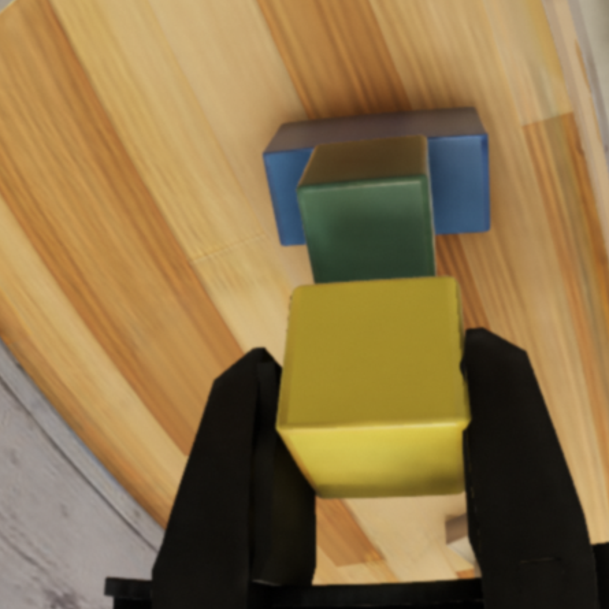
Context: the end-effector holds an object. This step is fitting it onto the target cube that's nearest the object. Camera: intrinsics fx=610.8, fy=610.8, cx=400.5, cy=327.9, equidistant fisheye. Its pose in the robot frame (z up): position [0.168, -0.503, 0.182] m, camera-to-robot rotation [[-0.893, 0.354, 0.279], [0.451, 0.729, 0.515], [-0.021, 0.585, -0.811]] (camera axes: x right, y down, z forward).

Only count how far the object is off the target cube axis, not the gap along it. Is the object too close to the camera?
No.
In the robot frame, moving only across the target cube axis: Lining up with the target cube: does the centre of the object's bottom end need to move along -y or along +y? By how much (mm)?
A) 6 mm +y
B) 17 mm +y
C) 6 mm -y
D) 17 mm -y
C
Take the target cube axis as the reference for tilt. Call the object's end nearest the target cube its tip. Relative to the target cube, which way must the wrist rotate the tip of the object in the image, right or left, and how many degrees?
Right, 4 degrees
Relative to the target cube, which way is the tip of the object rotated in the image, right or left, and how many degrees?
Left, 4 degrees
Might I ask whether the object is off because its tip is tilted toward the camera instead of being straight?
Yes
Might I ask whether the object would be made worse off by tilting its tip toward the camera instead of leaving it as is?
Yes
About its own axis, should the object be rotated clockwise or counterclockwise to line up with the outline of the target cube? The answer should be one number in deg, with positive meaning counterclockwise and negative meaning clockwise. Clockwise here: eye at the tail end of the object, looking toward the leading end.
1
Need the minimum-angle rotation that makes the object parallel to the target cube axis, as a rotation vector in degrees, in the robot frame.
[17, -7, 0]
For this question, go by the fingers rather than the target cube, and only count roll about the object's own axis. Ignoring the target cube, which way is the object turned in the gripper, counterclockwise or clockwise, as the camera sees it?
It's turned clockwise in the gripper.
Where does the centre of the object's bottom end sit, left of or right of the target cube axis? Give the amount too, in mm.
5 mm right
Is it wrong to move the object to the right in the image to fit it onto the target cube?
Yes
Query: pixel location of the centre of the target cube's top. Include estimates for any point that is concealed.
[368, 243]
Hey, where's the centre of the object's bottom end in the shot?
[382, 328]
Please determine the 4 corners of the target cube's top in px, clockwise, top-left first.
[293, 187], [427, 175], [437, 294], [316, 303]
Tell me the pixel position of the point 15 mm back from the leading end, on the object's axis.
[382, 396]
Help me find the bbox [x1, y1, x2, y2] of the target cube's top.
[293, 175, 437, 303]
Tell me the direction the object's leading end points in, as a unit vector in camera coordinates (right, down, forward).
[-0.01, -0.81, 0.59]
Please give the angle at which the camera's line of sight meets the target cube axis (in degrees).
28
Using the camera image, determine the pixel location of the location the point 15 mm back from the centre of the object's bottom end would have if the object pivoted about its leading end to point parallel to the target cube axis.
[378, 379]
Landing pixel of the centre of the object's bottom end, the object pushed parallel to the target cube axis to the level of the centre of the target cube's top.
[388, 259]
